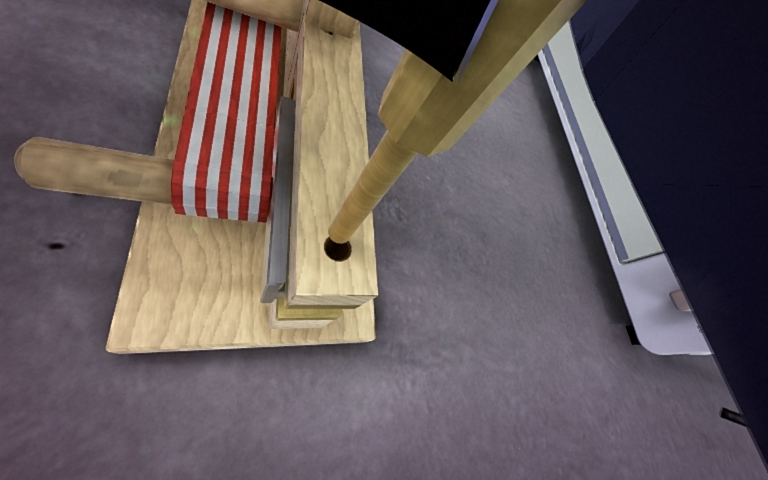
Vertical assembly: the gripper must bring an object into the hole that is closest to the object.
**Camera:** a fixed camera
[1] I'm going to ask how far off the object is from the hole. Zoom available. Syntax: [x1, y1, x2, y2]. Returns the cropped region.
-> [300, 170, 410, 280]
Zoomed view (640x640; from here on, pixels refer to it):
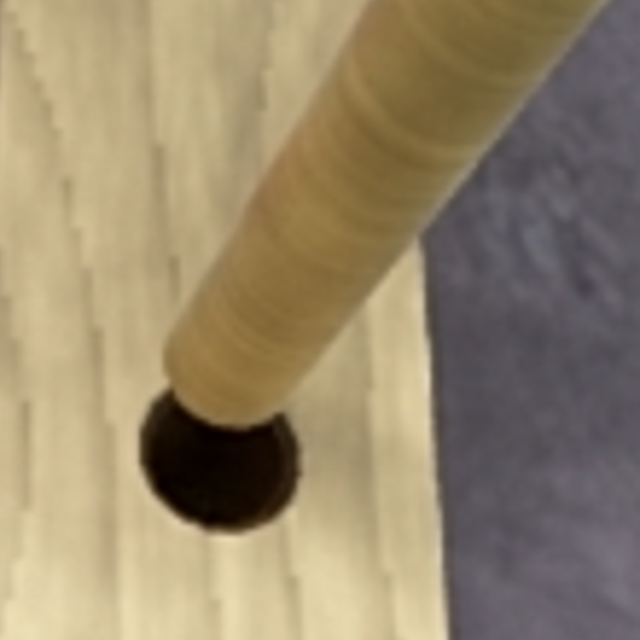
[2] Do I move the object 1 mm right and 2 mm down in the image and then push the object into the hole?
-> Yes. It's already straight, so go ahead.
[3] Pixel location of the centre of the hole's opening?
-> (222, 452)
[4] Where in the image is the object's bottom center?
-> (221, 376)
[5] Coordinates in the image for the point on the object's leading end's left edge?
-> (155, 365)
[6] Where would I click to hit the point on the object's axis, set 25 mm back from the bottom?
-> (420, 89)
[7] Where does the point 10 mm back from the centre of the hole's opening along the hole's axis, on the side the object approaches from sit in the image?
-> (290, 368)
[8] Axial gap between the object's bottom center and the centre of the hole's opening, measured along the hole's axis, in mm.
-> 4 mm
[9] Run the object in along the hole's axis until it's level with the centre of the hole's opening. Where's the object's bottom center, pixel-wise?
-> (199, 405)
